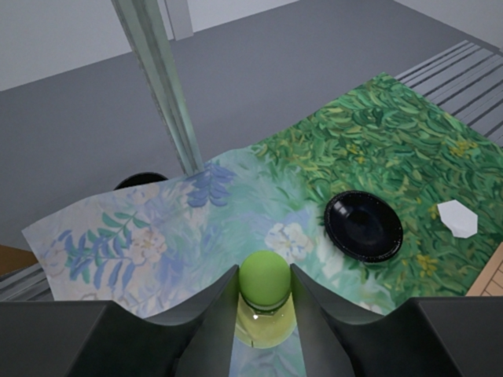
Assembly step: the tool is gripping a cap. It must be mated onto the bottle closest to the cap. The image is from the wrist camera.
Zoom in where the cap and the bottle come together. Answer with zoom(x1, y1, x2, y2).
zoom(240, 230, 350, 340)
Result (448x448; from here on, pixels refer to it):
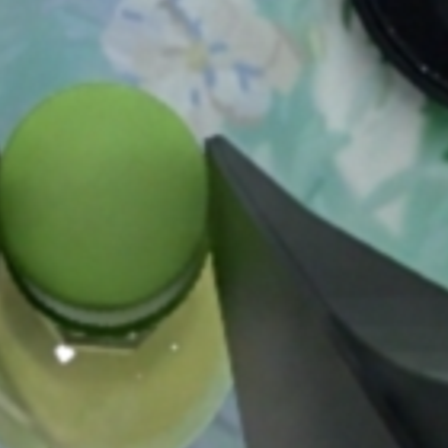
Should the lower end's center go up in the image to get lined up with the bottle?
No
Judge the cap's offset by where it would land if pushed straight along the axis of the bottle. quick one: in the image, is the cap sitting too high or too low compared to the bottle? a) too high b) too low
a
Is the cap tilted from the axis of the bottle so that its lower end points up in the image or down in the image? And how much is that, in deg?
Down, 1°
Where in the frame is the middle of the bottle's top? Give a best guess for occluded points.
(105, 256)
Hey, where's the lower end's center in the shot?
(104, 214)
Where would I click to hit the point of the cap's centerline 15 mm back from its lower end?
(102, 195)
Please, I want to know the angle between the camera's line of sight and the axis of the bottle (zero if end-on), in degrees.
8°
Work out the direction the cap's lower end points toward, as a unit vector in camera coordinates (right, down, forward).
[0.07, 0.53, 0.85]
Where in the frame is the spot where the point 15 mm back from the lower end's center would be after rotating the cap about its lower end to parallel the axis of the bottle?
(110, 197)
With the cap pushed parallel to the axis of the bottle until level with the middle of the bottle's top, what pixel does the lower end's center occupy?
(100, 223)
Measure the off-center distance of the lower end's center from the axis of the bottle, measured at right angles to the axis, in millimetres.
5.0 mm
